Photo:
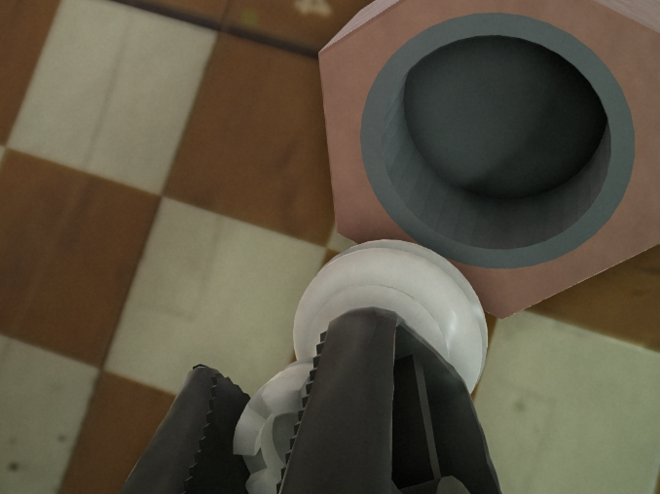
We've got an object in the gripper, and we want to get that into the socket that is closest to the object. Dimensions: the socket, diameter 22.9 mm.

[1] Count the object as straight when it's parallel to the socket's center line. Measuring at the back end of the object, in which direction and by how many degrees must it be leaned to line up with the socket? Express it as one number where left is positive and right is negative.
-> -7°

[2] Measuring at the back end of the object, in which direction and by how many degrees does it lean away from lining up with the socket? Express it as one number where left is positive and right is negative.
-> +7°

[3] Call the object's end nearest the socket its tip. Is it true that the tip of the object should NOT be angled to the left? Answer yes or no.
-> no

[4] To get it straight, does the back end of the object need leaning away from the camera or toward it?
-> Away from the camera

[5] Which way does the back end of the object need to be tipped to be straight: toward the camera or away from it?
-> The back end needs to be tipped away from the camera.

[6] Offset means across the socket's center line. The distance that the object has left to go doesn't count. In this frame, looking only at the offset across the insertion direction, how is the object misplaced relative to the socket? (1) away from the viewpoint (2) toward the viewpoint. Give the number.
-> 1

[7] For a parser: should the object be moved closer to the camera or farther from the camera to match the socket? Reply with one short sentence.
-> It should be moved closer to the camera.

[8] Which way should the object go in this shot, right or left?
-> It should go right.
